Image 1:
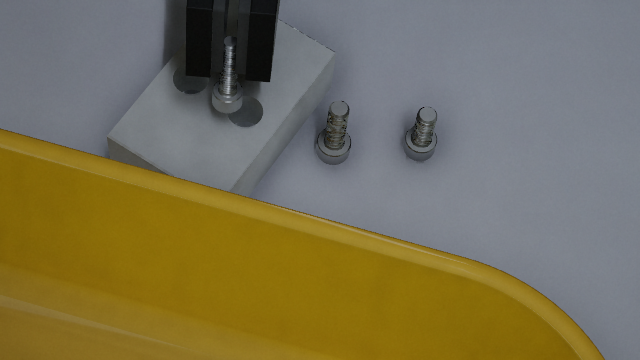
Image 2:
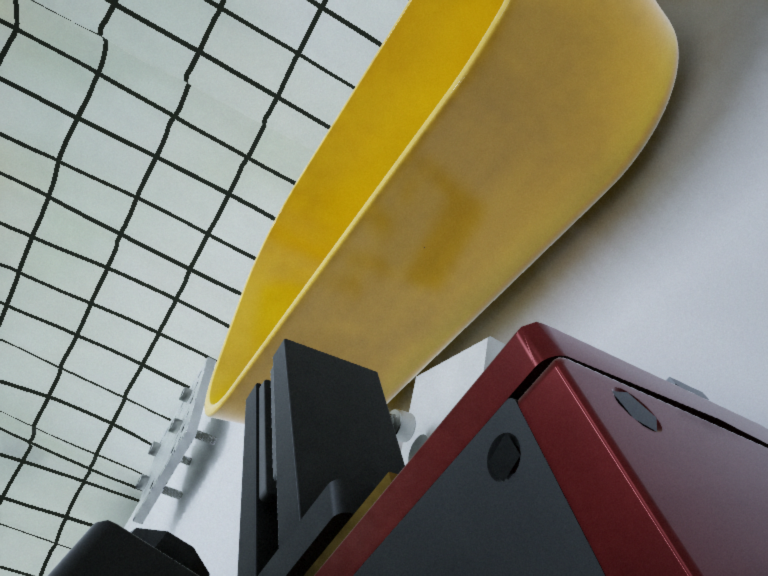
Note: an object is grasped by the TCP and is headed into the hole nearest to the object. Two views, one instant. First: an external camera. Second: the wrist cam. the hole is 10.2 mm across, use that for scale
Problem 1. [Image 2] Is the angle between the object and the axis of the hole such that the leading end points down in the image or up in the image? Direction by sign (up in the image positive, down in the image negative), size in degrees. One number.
6
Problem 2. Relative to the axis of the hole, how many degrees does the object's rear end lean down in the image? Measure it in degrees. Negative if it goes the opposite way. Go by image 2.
6
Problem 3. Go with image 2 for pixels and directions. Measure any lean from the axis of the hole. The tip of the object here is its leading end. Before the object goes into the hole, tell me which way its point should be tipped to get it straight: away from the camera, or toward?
Toward
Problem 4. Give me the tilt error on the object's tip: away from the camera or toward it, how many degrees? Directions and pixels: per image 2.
Away from the camera, 7°
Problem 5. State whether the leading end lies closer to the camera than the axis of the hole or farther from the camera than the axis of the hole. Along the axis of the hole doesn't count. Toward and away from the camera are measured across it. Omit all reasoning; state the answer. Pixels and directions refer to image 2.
Closer
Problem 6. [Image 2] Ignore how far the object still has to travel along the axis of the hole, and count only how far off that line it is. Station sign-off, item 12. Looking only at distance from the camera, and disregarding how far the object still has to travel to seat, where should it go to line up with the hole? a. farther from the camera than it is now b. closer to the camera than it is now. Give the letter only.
a
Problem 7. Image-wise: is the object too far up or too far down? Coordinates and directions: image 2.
Too far up
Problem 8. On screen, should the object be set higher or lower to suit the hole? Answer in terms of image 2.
lower
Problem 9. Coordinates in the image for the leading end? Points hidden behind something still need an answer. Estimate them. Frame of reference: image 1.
(227,102)
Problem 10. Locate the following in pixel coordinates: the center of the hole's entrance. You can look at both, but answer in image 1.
(245,111)
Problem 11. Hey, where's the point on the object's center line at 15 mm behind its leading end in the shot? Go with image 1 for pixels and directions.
(229,68)
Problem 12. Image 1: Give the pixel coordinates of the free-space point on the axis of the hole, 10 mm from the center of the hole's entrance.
(245,93)
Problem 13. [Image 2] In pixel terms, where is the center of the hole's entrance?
(418,451)
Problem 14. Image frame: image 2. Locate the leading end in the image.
(407,428)
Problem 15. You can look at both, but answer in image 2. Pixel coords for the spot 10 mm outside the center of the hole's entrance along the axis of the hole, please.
(389,438)
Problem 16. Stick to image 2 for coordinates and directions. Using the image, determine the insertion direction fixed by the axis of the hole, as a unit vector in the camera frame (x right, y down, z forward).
[0.84, 0.44, 0.31]
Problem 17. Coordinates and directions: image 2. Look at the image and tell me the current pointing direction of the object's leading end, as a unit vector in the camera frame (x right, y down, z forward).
[0.83, 0.35, 0.44]
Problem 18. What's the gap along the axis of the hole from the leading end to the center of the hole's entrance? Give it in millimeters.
6.7 mm
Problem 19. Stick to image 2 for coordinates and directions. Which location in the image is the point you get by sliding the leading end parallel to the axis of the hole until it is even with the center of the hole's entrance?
(427,436)
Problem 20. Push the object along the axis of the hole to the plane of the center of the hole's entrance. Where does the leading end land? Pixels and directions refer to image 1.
(226,114)
